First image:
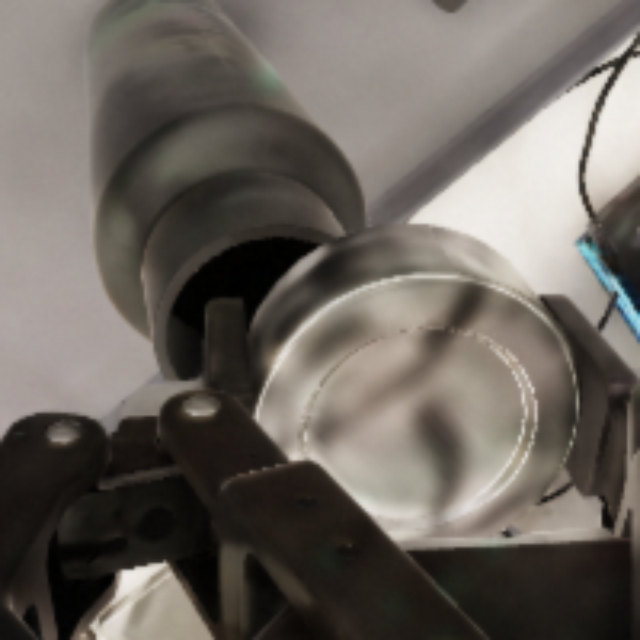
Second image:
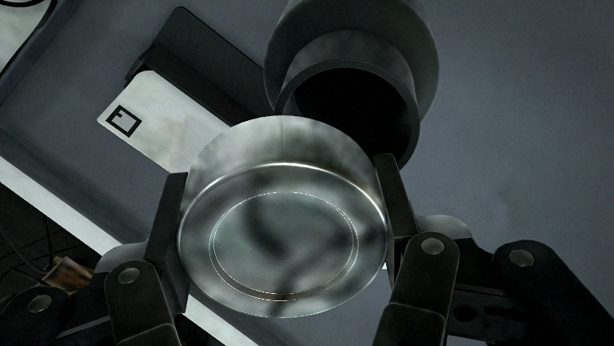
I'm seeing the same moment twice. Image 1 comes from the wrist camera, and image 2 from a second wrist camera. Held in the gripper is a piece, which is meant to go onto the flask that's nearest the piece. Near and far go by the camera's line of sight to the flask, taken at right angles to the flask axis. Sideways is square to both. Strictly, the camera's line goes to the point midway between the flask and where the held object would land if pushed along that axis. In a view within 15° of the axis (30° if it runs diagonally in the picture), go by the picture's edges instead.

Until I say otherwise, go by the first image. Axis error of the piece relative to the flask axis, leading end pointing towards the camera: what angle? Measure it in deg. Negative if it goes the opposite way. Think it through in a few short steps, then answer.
If it were straight, the piece would be seen about 39° from end-on
It's seen about 31° from end-on
Its rear end leans 39 - 31 = 8° closer to the camera, so its leading end points farther from the camera
So: -8
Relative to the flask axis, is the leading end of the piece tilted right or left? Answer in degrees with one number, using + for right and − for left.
6
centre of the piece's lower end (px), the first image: [396, 368]
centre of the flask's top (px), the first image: [269, 331]
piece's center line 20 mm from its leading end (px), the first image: [417, 427]
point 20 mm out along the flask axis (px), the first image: [290, 384]
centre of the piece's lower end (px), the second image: [282, 198]
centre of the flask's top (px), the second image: [345, 129]
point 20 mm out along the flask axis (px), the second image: [342, 160]
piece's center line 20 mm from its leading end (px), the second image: [283, 244]
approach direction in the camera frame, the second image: [0.11, -0.53, 0.84]
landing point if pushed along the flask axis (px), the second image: [294, 150]
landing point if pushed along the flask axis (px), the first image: [352, 294]
